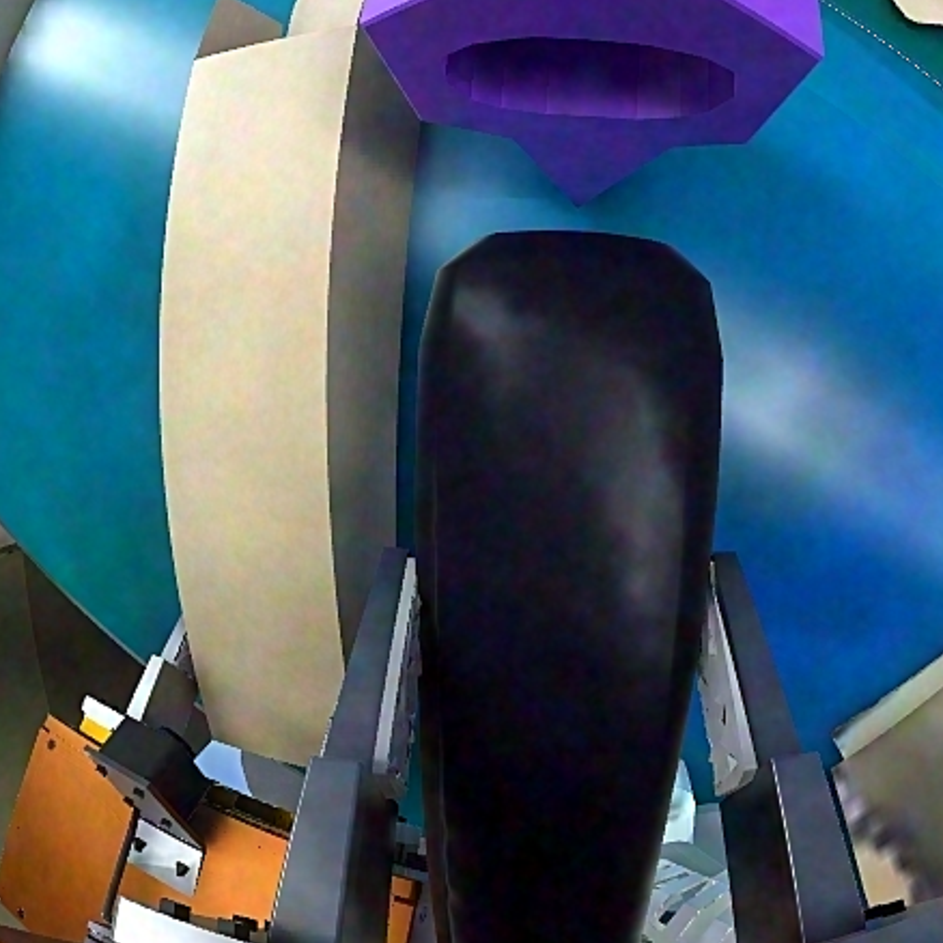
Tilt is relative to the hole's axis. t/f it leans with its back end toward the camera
true
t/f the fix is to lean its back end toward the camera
false
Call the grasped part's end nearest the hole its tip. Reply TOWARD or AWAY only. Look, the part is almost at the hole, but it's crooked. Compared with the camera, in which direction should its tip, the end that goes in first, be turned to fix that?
TOWARD
